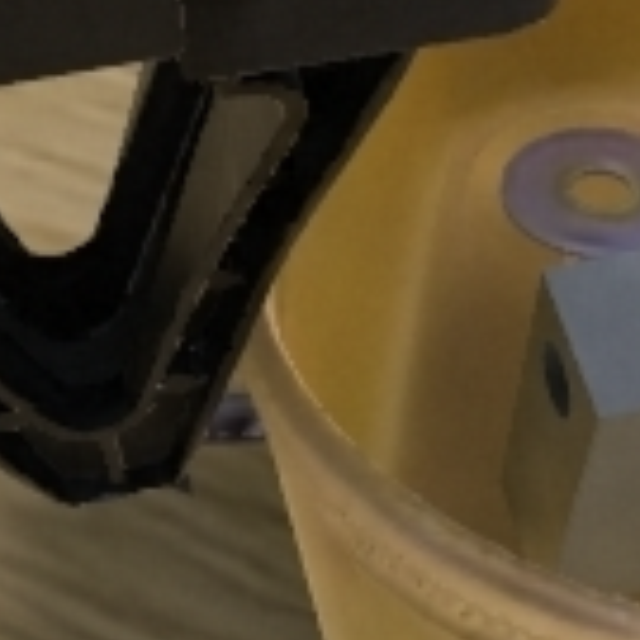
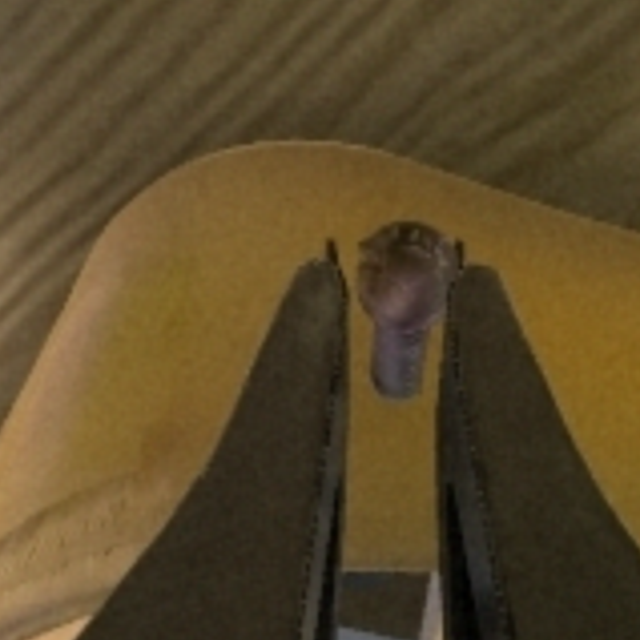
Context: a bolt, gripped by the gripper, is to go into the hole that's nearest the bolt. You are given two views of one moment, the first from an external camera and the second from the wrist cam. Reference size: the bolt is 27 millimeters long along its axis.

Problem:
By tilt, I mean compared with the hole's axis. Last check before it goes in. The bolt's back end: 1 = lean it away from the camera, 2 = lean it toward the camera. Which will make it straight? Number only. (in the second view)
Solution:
1

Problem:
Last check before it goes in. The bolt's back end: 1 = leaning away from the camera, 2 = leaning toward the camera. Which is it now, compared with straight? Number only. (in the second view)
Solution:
2

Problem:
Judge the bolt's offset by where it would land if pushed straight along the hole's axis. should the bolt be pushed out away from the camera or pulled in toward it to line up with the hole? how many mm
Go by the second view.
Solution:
pulled in toward the camera, 1.7 mm

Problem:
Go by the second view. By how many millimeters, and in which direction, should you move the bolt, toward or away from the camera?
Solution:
1.7 mm toward the camera

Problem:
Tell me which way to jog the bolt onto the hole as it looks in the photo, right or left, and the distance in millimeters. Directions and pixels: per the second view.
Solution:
Left, 4.0 millimeters

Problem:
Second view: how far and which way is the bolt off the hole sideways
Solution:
4.0 mm right

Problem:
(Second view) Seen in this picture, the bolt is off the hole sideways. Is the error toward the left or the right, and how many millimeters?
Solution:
Toward the right, 4.0 mm
